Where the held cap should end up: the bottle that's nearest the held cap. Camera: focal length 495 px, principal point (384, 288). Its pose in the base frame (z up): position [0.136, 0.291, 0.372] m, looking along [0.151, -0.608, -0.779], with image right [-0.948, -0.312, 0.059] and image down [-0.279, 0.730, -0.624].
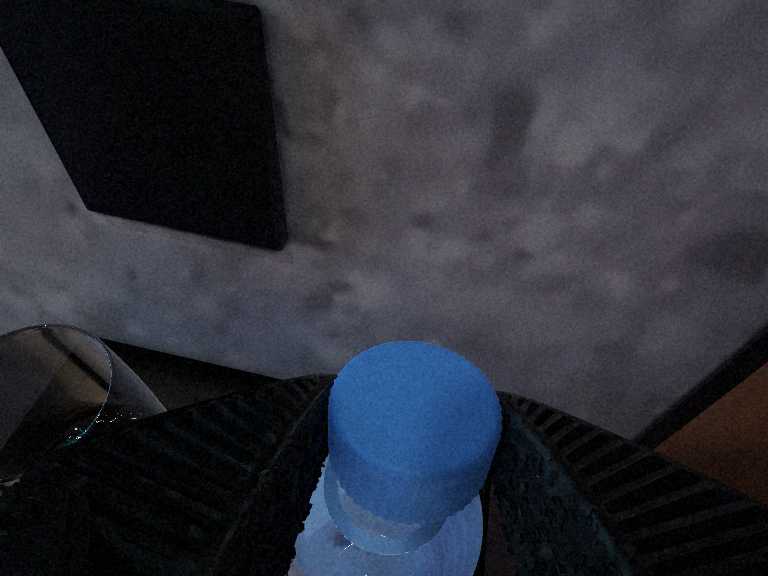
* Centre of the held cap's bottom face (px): (408, 446)
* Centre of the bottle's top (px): (391, 467)
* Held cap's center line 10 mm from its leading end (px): (413, 412)
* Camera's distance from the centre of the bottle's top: 12.1 cm
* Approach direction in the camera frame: [-0.06, 0.62, 0.78]
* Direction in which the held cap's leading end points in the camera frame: [-0.07, 0.79, 0.61]
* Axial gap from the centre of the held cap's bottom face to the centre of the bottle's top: 23 mm
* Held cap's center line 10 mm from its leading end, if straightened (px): (413, 424)
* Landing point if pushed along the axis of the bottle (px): (398, 483)
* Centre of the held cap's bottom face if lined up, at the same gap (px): (400, 427)

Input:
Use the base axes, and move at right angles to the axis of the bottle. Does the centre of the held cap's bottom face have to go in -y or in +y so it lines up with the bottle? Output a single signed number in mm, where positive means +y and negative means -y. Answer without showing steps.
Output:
-3

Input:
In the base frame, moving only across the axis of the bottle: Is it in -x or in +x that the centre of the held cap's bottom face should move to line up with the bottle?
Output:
+x

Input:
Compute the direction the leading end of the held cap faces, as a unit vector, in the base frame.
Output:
[-0.06, 0.23, -0.97]

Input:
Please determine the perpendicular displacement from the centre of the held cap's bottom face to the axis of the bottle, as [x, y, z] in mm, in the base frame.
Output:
[2.5, -3.0, 0.0]

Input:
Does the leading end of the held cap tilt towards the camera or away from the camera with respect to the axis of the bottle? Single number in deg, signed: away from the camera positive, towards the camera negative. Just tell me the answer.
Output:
-14

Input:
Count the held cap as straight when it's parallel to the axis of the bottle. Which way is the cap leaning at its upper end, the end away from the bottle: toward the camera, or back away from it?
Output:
Back away from it

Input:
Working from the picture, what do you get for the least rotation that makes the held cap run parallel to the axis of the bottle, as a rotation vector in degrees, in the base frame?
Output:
[-13, -4, 0]

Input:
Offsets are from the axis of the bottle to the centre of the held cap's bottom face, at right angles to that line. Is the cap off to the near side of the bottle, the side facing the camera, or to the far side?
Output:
near

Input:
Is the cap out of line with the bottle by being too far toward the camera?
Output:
Yes
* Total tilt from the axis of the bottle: 14 deg
